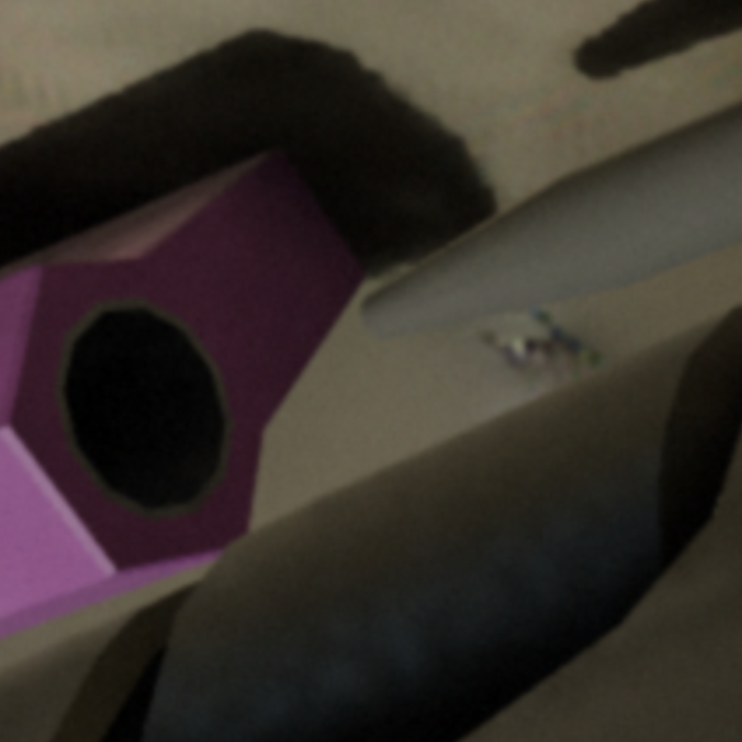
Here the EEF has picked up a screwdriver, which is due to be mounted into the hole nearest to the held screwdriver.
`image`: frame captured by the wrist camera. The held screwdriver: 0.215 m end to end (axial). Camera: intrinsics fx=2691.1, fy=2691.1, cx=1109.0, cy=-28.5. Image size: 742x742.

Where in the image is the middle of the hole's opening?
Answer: (147, 407)

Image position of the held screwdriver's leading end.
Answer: (379, 315)

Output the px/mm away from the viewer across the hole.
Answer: 14.7

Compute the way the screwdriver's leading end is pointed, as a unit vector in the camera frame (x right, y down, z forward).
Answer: [-0.80, 0.33, 0.49]

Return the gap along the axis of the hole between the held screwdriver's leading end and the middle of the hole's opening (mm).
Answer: 13 mm

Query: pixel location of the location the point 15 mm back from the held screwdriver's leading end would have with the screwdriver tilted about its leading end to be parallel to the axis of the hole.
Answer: (624, 217)

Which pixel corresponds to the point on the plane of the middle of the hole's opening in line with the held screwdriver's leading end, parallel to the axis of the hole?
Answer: (188, 392)

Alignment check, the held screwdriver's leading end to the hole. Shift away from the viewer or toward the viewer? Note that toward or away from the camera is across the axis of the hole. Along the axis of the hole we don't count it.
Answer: toward

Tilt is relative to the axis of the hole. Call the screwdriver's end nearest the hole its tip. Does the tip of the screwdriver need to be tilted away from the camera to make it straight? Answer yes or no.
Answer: no

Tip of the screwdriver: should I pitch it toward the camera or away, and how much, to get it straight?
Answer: Toward, 8°
